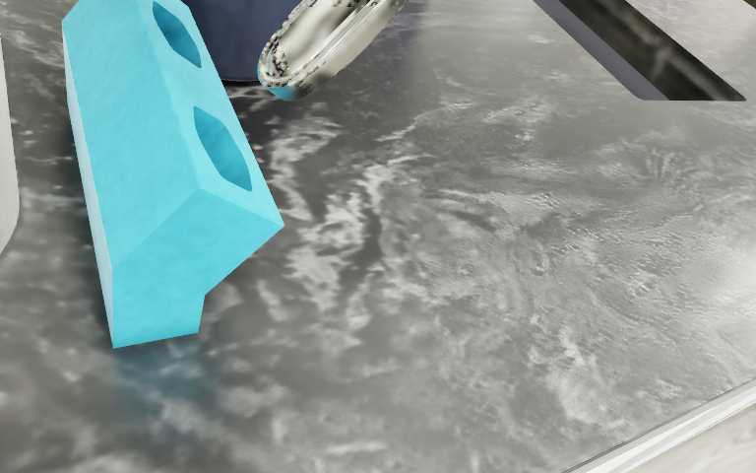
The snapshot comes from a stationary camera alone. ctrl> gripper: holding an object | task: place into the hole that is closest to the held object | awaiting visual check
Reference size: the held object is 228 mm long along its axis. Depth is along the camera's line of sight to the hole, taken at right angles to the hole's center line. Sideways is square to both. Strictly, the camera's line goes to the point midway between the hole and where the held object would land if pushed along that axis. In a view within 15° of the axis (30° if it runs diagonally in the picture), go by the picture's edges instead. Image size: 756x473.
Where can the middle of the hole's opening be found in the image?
(222, 147)
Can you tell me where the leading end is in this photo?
(267, 87)
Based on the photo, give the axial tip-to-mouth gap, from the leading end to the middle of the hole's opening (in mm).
18.2
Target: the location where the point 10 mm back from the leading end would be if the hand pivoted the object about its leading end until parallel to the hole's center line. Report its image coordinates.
(297, 57)
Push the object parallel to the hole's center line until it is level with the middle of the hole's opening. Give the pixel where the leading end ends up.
(214, 138)
